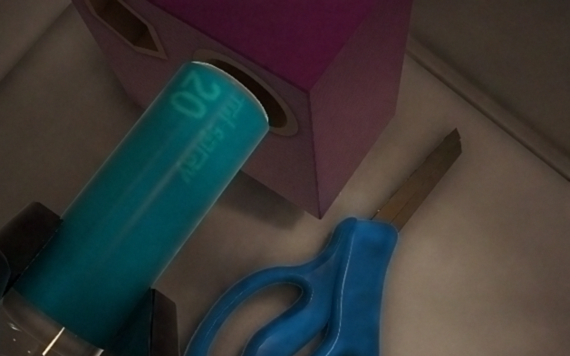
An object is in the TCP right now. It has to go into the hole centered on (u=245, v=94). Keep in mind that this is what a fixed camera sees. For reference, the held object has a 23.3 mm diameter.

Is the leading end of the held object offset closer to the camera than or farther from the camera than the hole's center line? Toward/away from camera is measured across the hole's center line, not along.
closer
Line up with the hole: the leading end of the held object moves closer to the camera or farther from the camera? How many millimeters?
15.4 mm farther
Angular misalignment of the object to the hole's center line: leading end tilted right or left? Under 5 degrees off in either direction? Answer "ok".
ok
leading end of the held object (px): [231, 91]
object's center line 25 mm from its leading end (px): [161, 181]
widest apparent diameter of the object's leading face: 101 px
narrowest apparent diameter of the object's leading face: 29 px
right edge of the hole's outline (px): [285, 126]
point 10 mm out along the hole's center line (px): [220, 125]
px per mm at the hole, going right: 4.1
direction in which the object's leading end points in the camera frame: [0.57, -0.79, 0.23]
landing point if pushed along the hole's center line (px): [248, 69]
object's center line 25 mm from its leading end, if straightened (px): [161, 180]
